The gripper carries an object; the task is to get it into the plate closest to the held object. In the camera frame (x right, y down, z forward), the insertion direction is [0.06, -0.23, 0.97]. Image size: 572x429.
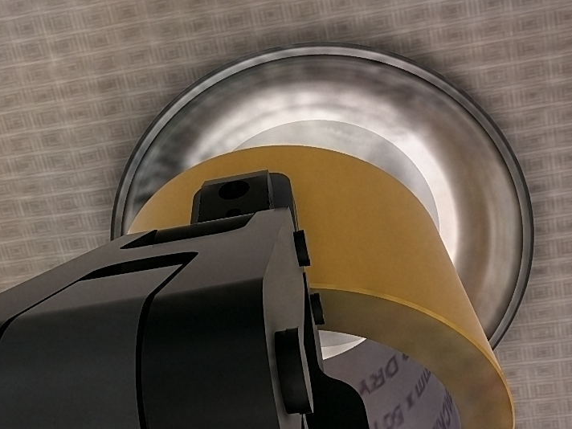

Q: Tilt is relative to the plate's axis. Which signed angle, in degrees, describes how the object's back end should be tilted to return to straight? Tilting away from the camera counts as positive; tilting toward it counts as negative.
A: -14.7°
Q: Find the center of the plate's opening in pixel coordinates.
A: x=317, y=253
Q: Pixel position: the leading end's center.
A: x=280, y=281
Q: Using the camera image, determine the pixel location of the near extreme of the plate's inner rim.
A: x=292, y=56
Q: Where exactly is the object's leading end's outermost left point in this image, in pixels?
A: x=124, y=297
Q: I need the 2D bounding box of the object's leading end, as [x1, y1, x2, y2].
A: [120, 144, 443, 389]
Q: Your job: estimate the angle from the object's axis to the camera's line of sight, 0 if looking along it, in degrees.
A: 42.6
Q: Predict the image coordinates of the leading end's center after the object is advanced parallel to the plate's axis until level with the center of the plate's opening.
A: x=278, y=256
